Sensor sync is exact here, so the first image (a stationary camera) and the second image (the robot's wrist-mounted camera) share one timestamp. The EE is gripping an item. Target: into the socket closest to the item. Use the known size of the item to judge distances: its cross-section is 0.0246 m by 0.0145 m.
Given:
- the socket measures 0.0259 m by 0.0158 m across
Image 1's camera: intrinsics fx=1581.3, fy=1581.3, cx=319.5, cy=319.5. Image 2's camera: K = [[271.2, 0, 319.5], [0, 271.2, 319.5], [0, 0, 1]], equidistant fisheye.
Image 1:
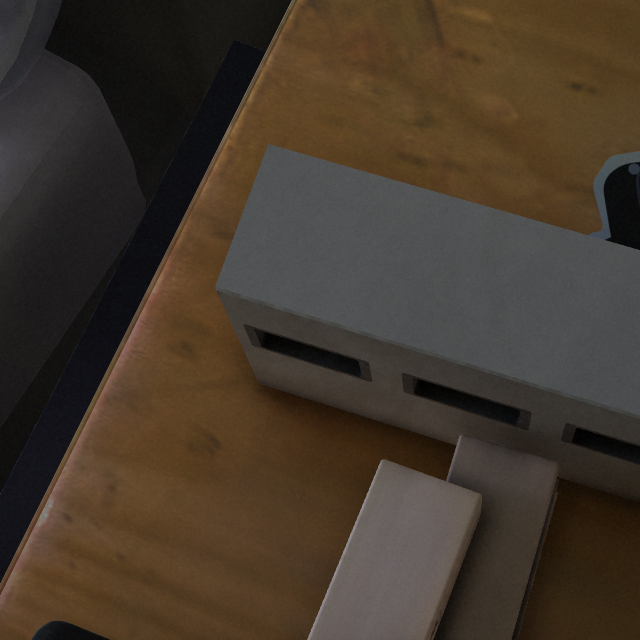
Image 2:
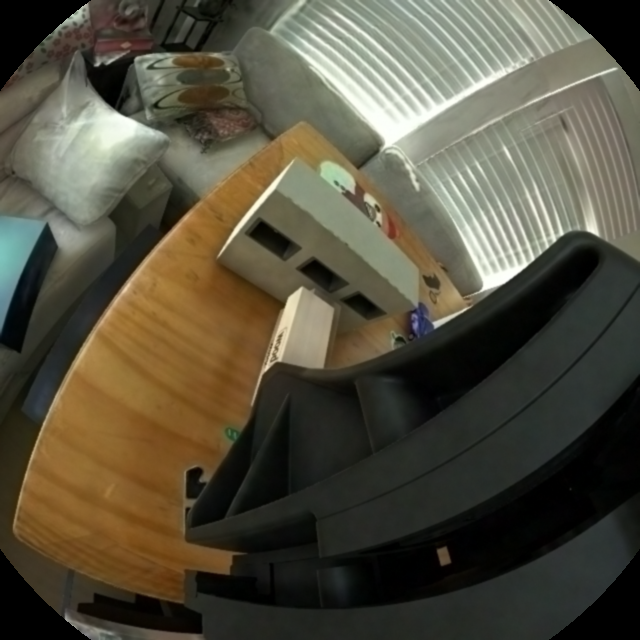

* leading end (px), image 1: (432, 485)
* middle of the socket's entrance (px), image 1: (465, 401)
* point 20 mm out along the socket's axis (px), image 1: (440, 482)
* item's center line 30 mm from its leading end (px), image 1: (385, 604)
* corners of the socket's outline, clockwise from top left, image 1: (412, 377), (520, 410), (517, 426), (413, 393)
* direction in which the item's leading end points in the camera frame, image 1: [0.38, -0.85, 0.37]
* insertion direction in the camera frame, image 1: [0.32, -0.91, 0.25]
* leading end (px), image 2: (311, 302)
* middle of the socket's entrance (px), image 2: (322, 276)
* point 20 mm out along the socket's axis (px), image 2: (315, 301)
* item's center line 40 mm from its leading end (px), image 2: (296, 361)
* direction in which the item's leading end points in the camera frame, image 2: [0.17, -0.77, 0.61]
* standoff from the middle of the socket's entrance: 21 mm
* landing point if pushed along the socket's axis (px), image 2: (319, 275)
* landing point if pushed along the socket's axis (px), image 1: (459, 400)
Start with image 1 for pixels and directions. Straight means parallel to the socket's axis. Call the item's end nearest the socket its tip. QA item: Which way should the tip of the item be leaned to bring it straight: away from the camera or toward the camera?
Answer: The tip should be leaned 7.8° toward the camera.
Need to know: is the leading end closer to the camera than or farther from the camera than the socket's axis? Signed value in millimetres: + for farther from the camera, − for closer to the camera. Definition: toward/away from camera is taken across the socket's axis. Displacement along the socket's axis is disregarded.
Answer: 1
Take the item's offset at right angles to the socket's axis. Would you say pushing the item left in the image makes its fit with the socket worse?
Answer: Yes
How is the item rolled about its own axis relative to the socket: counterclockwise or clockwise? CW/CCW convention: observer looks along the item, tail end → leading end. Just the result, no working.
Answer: counterclockwise
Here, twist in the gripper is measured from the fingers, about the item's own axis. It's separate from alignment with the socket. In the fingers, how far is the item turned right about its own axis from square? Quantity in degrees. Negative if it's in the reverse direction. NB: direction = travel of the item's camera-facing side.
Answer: -1.6
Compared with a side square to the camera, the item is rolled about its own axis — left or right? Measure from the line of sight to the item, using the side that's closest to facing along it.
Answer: left
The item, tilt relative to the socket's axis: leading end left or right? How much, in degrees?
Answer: right, 3.5°
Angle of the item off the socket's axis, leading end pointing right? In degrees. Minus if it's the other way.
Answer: 3.5
